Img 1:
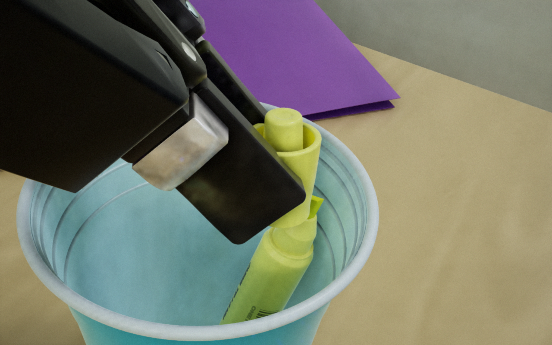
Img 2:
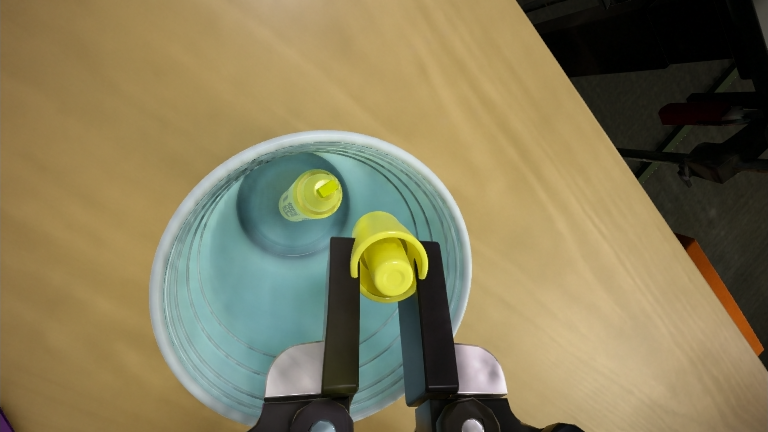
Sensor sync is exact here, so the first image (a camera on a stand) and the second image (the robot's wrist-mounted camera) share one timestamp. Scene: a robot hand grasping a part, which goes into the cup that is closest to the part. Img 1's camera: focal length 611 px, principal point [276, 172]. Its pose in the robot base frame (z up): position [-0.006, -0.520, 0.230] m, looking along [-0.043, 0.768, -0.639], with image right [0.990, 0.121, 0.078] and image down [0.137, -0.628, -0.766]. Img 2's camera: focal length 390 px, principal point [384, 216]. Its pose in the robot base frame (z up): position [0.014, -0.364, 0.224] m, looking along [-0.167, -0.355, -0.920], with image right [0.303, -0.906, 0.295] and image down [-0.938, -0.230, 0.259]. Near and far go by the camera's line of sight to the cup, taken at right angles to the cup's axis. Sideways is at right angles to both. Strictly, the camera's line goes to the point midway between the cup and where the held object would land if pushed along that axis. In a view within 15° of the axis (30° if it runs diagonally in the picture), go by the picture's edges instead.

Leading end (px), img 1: [281, 211]
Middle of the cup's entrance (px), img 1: [203, 187]
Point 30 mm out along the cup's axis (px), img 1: [204, 95]
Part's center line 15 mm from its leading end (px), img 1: [282, 161]
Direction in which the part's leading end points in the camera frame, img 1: [-0.02, 0.85, 0.52]
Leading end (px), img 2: [377, 235]
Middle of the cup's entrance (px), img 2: [329, 296]
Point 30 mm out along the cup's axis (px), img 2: [351, 356]
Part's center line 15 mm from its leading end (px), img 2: [385, 256]
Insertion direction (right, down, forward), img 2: [-0.29, -0.26, 0.92]
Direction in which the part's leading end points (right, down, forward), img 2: [-0.15, -0.30, 0.94]
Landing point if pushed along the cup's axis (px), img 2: [375, 233]
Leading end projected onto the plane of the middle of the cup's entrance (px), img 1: [280, 217]
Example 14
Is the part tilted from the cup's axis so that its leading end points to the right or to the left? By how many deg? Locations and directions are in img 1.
3° right
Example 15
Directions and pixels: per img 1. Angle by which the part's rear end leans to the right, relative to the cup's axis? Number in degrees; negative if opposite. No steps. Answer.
-3
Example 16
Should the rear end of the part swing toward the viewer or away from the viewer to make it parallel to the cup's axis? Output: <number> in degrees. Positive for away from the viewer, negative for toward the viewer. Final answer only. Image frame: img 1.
-8
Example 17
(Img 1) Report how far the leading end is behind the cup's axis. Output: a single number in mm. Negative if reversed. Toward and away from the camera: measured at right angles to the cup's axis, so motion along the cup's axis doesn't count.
-10.3
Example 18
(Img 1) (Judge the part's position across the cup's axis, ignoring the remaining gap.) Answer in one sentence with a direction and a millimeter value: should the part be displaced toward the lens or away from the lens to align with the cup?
It should be displaced 10.3 mm away from the lens.
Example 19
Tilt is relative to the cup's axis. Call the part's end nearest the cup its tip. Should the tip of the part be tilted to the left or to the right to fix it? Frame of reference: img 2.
The tip should be tilted to the left.
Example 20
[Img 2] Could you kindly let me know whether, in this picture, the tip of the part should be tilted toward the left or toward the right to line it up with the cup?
The tip should be tilted toward the left.
